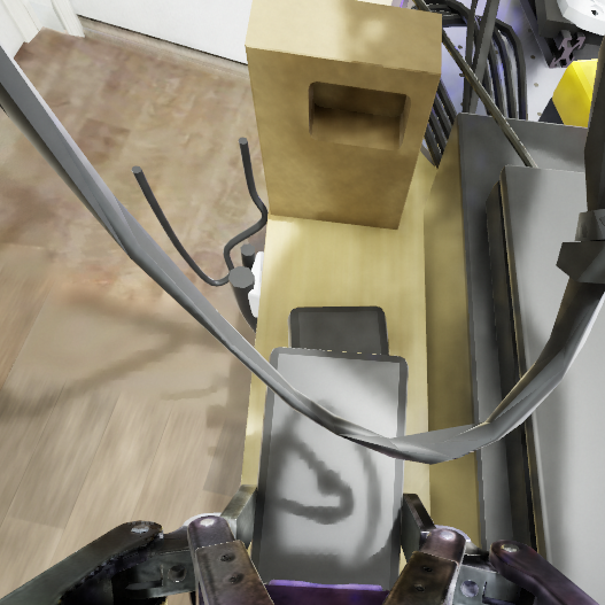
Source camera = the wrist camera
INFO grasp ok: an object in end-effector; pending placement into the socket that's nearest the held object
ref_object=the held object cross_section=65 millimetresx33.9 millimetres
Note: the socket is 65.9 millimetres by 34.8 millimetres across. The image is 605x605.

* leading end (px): (339, 360)
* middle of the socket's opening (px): (357, 118)
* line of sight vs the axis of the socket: 34.8°
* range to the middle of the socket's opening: 31.9 cm
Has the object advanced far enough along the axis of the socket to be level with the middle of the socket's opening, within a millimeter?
no
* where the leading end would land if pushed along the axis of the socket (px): (360, 84)
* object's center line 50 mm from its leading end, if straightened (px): (332, 458)
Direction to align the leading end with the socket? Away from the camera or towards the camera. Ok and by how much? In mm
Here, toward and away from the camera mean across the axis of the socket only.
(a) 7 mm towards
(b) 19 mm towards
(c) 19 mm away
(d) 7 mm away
c
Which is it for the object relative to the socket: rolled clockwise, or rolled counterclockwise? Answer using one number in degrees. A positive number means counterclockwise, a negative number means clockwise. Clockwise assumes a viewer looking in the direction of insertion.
2.0
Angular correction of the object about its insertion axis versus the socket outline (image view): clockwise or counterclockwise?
clockwise
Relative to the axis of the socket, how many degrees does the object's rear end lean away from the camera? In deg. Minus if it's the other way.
5.3
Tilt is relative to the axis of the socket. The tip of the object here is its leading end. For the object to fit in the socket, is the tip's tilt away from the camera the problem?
No
